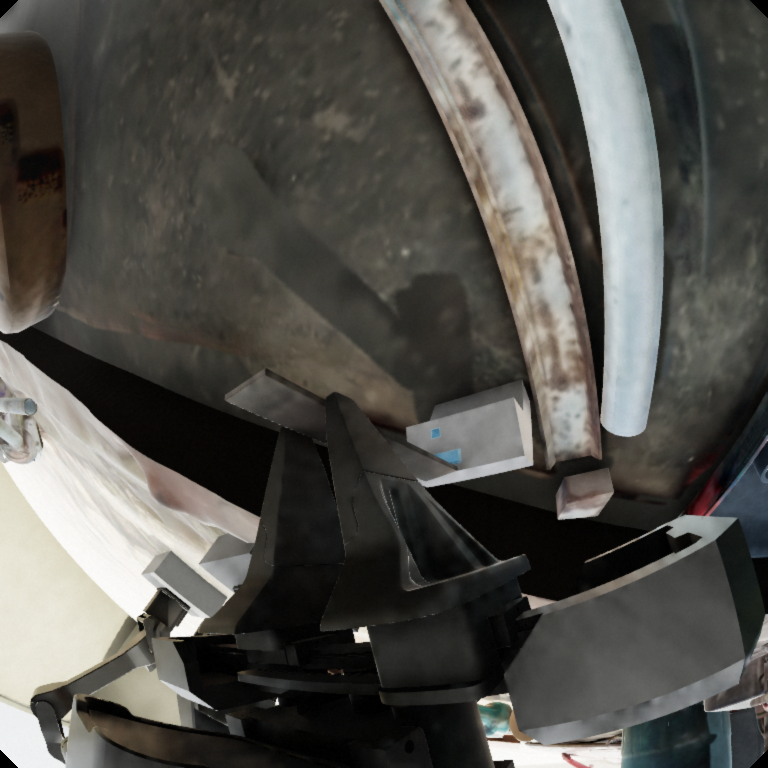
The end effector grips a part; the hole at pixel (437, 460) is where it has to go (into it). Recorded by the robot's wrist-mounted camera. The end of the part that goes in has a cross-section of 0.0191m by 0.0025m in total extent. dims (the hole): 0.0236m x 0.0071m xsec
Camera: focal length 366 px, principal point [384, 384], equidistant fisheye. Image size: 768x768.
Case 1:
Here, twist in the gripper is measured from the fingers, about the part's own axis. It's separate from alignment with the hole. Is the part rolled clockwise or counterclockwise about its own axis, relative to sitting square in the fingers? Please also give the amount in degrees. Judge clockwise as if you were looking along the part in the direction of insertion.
Clockwise, 3°

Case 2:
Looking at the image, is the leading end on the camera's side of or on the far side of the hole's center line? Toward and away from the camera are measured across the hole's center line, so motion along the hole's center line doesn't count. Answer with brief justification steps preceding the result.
Leading end at [441, 474], hole at [437, 460]
Gap along the axis ≈ 2.8 mm
Pushed straight in, it lands at [444, 475]
Its miss has a component of 12.3 px towards the camera
Scale that way ≈ 1.65 px/mm
Offset = 12.3 / 1.65 = 7.5 mm
So: Camera's side

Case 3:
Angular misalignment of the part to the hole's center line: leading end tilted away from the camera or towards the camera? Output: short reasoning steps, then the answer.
If it were straight, the part would be seen about 27° from end-on
It's seen about 32° from end-on
Its tail end leans 32 - 27 = 5° away from the camera, so its leading end points towards the camera
So: Towards

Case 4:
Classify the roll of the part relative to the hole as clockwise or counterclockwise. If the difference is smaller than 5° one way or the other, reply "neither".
Counterclockwise

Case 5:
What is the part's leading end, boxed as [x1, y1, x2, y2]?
[426, 467, 457, 480]

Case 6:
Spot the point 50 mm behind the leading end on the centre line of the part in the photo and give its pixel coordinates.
[383, 448]

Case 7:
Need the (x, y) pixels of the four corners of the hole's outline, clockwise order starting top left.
[418, 458], [457, 449], [458, 462], [418, 470]

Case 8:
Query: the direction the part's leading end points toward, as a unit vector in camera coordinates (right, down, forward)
[0.60, 0.40, 0.69]

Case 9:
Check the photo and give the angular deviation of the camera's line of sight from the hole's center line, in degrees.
29°

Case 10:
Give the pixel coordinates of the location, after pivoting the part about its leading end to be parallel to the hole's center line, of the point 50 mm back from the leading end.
[390, 451]

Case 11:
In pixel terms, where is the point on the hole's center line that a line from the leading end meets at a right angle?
[435, 459]

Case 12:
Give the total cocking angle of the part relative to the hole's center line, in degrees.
5°
